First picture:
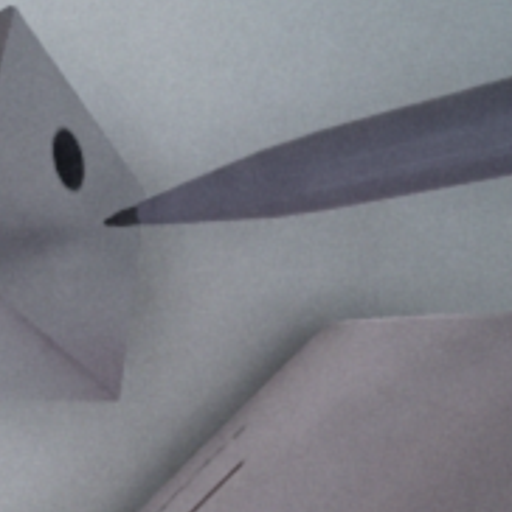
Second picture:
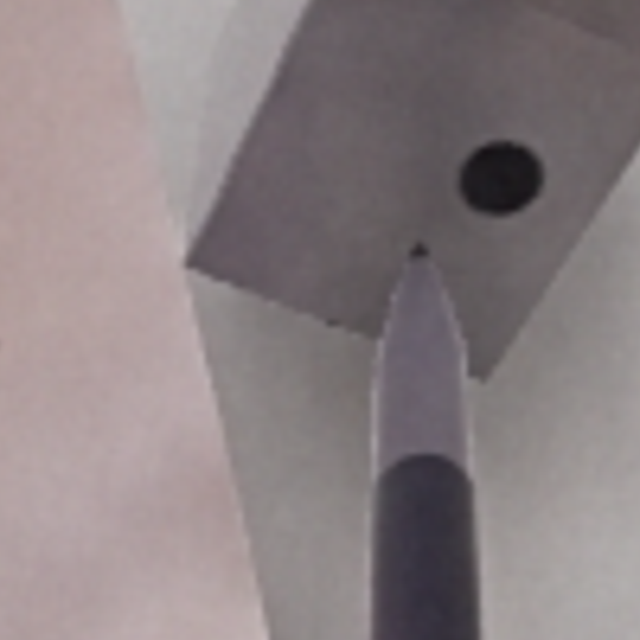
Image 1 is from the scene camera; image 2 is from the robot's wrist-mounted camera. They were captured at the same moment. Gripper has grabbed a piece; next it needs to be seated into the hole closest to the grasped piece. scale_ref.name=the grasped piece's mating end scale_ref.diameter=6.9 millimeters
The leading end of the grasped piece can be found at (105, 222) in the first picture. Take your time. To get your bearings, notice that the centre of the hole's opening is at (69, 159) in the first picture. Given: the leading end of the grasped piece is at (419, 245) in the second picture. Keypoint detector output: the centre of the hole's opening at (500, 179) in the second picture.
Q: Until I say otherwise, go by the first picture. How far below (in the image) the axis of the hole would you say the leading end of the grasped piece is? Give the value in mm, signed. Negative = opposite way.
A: 8.9

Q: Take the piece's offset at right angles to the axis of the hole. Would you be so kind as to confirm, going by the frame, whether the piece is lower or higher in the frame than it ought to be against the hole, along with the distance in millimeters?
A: Lower, 8.9 mm

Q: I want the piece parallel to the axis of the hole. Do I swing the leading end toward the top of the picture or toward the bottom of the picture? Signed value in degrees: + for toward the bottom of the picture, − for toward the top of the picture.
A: -1

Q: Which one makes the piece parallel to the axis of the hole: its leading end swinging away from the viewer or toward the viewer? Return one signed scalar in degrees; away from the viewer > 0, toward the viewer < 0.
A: -5

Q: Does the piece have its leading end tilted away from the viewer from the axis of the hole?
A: yes

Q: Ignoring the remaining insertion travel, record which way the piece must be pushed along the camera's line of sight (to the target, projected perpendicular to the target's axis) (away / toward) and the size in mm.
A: Toward, 4.0 mm
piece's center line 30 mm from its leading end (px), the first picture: (409, 151)
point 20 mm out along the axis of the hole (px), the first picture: (252, 104)
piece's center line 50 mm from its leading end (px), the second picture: (421, 560)
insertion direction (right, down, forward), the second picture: [0.09, -0.76, 0.64]
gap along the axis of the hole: 1.2 mm
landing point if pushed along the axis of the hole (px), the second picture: (419, 238)
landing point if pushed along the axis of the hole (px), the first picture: (96, 224)
